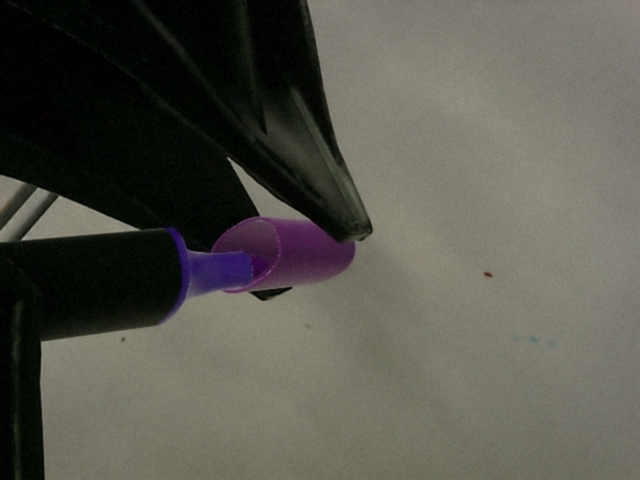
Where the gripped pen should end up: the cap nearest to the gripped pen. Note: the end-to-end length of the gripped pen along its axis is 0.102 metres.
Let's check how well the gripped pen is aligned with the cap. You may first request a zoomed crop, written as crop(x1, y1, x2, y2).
crop(100, 70, 420, 390)
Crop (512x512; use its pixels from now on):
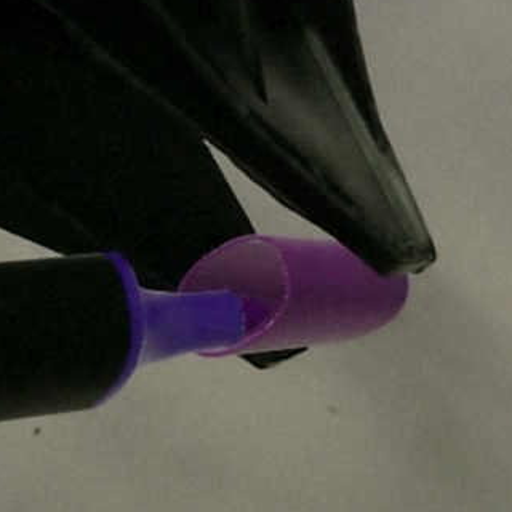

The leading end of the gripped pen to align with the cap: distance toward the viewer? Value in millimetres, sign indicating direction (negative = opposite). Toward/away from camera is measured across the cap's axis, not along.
-12

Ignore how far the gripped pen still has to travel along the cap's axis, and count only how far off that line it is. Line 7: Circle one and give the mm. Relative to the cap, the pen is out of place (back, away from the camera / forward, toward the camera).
Forward, toward the camera, 12 mm

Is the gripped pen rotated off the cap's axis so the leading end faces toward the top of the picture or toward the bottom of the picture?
Up

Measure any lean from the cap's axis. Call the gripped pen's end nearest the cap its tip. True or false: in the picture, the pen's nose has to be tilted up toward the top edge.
False

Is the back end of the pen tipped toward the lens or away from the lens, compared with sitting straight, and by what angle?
Away from the lens, 12°

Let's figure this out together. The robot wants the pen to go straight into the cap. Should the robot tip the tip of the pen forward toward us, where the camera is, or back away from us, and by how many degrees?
Back away from us, 12 degrees.
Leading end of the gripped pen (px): (270, 314)
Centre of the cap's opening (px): (228, 297)
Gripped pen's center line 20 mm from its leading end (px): (142, 329)
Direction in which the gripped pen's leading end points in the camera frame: [0.78, -0.07, 0.62]
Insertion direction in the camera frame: [0.65, 0.00, 0.76]
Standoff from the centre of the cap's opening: 3 mm
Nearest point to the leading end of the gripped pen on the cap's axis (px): (213, 298)
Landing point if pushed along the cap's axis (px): (284, 313)
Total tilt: 12°
